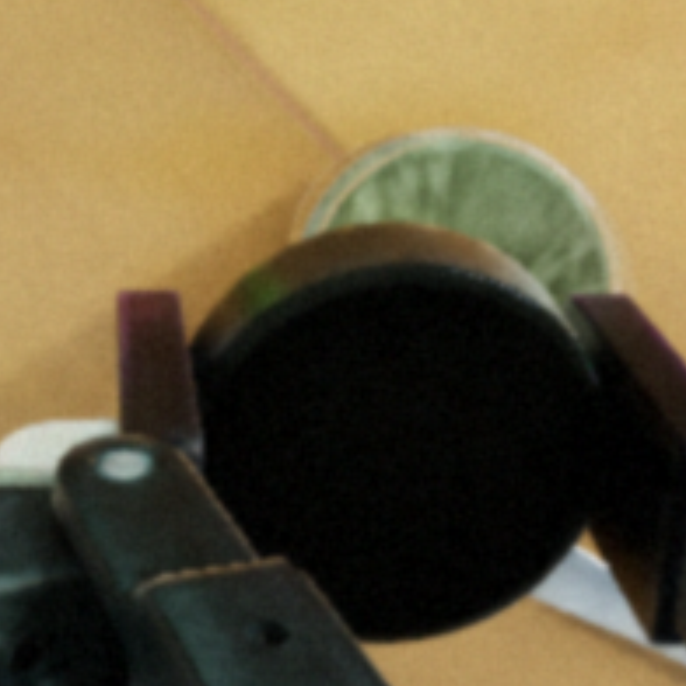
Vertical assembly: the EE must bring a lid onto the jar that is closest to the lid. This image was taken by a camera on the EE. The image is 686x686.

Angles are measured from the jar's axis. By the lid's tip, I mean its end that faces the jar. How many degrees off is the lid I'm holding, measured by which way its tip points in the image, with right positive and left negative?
-6°

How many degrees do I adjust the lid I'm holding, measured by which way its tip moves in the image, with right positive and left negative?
6°

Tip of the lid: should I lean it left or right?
Right.

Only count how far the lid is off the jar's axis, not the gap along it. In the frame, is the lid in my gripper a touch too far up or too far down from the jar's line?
down

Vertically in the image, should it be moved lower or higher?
Higher

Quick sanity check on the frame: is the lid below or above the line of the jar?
Below

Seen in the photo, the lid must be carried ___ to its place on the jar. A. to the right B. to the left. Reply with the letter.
A

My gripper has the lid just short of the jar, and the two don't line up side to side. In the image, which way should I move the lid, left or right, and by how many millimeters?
Right, 12.3 mm

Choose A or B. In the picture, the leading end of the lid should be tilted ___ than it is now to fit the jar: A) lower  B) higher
A

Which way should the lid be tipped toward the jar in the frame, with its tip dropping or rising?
dropping
